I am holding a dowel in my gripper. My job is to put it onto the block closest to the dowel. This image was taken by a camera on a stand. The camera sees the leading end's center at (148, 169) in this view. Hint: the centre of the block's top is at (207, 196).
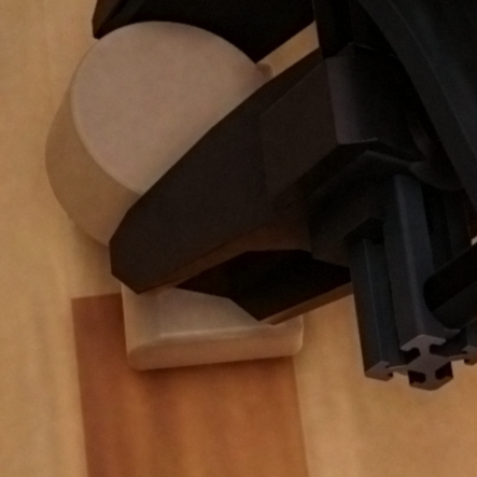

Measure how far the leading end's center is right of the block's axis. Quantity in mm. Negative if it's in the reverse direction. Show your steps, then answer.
Leading end at (148, 169), block at (207, 196)
Gap along the axis ≈ 10.2 mm
Pushed straight on, it lands at (151, 202)
Its miss has a component of 55.7 px left
Scale that way ≈ 7.66 px/mm
Offset = 55.7 / 7.66 = 7.3 mm
Answer: -7.3
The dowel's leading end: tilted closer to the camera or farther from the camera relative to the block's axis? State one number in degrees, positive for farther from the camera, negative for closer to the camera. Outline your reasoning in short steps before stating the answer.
Leading end at (148, 169)
10 mm back along its center line: (169, 129)
If it were straight, that would be at (145, 134)
The difference has a component of 5.9 px farther from the camera
At about 7.21 px/mm, that's 5.9 / 7.21 = 0.8 mm
Its upper end leans asin(0.8 / 10) = 5° that way, so its leading end points closer to the camera
Answer: -5
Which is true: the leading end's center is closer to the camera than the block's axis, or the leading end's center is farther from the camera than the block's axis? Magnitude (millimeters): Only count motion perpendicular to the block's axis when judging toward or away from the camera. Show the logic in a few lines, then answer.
Leading end at (148, 169), block at (207, 196)
Gap along the axis ≈ 10.2 mm
Pushed straight on, it lands at (151, 202)
Its miss has a component of 2.5 px closer to the camera
Scale that way ≈ 6.87 px/mm
Offset = 2.5 / 6.87 = 0.4 mm
Answer: closer, 0.4 mm
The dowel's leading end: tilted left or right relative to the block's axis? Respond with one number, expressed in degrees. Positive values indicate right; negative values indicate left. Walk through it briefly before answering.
Leading end at (148, 169)
10 mm back along its center line: (169, 129)
If it were straight, that would be at (145, 134)
The difference has a component of 24.5 px right
At about 8.16 px/mm, that's 24.5 / 8.16 = 3.0 mm
Its upper end leans asin(3.0 / 10) = 17° that way, so its leading end points left
Answer: -17
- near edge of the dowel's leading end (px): (157, 262)
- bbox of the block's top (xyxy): [116, 56, 302, 345]
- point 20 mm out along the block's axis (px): (204, 129)
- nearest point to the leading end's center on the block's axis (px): (205, 163)
